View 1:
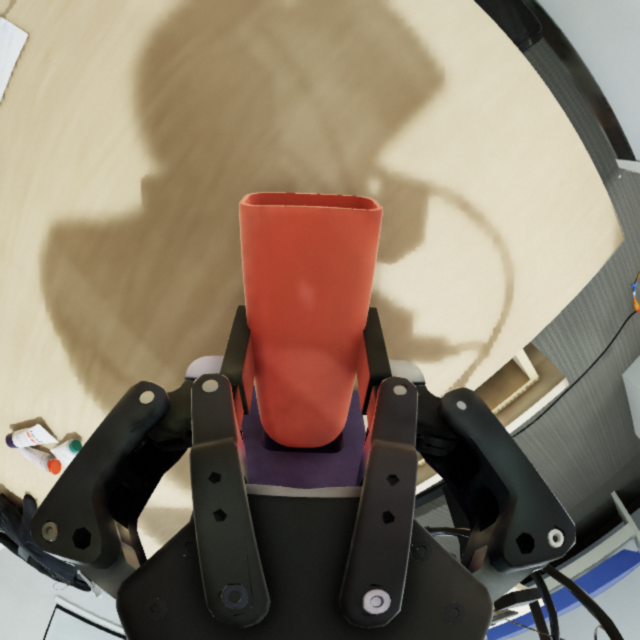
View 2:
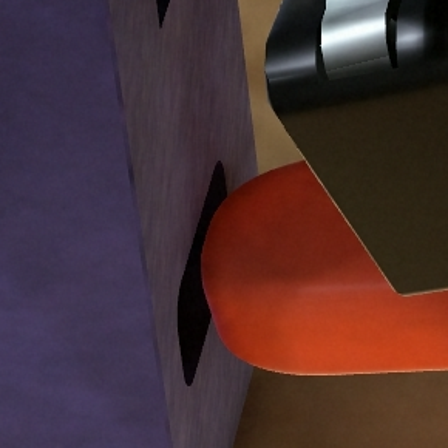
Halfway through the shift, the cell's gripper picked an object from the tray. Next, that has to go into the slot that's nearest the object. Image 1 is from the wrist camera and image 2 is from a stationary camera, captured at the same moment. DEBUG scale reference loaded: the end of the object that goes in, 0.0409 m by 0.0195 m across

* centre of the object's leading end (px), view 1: (303, 435)
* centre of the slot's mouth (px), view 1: (302, 437)
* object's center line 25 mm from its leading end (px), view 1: (304, 403)
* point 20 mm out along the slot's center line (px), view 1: (303, 409)
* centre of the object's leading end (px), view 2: (213, 272)
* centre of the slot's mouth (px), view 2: (204, 271)
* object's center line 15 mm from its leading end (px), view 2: (301, 266)
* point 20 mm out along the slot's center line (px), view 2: (324, 276)
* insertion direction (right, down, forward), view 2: [-0.97, -0.04, 0.23]
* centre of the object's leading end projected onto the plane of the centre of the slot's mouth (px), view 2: (204, 272)
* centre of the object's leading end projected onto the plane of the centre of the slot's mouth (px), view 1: (303, 438)
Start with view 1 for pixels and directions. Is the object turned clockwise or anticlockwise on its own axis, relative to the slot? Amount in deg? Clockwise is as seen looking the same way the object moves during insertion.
2° anticlockwise
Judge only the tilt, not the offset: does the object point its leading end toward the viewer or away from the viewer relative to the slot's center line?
away
